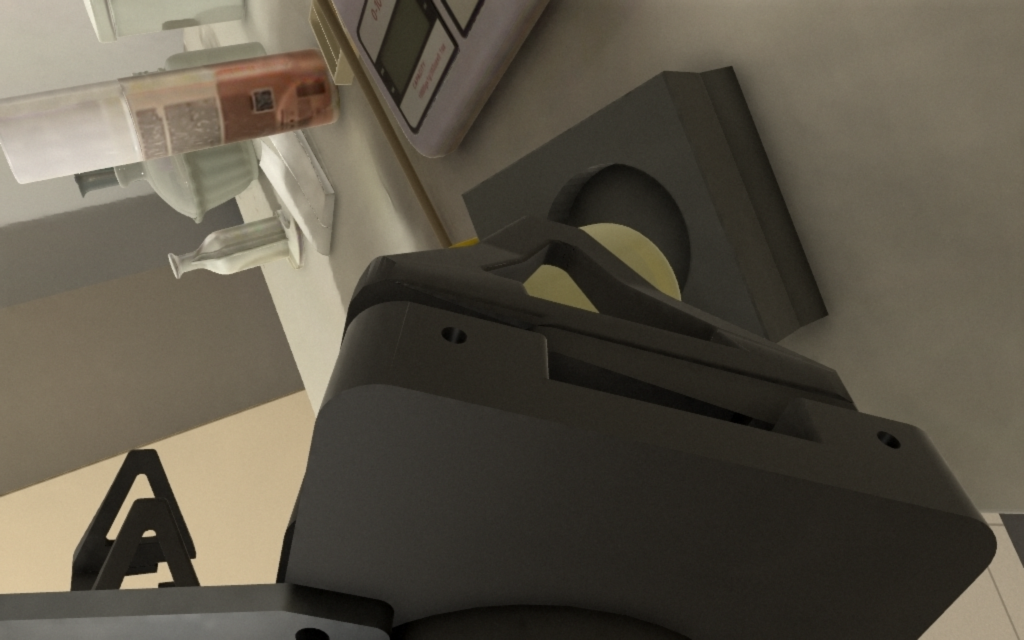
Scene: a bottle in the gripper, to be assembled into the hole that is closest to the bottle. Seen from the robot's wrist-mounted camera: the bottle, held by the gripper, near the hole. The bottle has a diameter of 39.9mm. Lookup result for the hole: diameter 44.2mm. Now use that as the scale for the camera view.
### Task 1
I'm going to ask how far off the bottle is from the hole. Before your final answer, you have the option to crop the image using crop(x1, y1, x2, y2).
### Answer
crop(410, 30, 880, 500)
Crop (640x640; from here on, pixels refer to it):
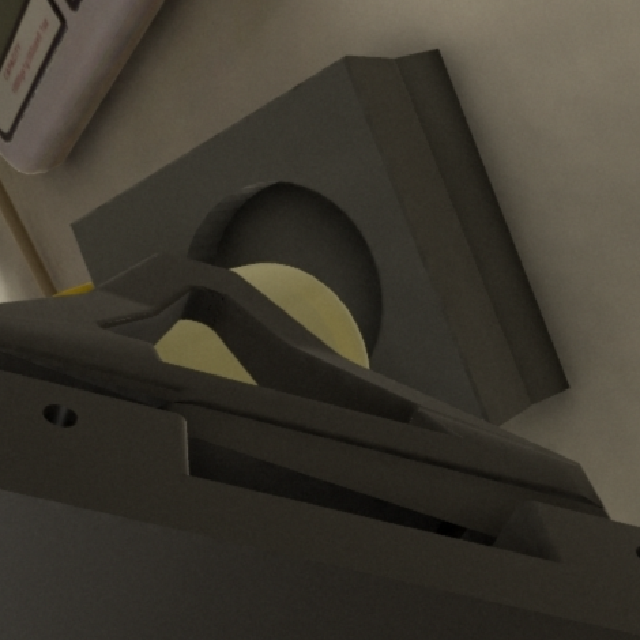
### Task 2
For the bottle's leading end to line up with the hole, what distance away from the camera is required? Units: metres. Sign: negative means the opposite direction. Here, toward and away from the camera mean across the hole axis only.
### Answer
0.0003
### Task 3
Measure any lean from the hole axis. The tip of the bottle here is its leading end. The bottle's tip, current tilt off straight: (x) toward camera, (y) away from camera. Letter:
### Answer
x
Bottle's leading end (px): [280, 367]
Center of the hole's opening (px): [275, 299]
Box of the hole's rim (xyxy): [182, 181, 382, 411]
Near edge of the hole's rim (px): [375, 263]
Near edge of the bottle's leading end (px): [368, 341]
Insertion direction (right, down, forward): [0.63, -0.22, 0.75]
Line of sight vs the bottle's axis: 37 degrees
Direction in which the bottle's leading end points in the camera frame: [0.67, -0.23, 0.70]
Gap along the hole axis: 0.0060 m
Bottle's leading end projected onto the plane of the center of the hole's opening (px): [297, 361]
